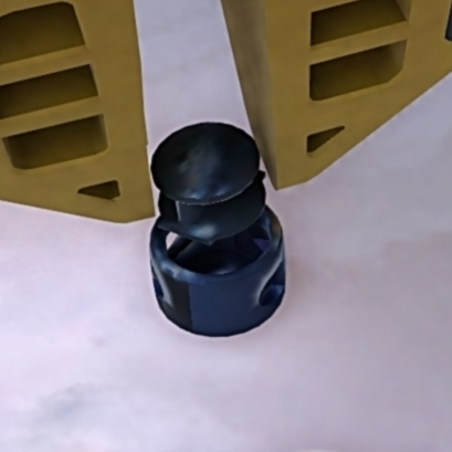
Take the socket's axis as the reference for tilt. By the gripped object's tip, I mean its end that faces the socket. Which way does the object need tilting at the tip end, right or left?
Left
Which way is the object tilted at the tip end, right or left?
Right
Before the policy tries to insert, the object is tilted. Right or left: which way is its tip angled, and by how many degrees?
Right, 4 degrees
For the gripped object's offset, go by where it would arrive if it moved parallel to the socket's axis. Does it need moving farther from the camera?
No.
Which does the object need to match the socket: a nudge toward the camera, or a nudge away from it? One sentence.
It needs a nudge toward the camera.
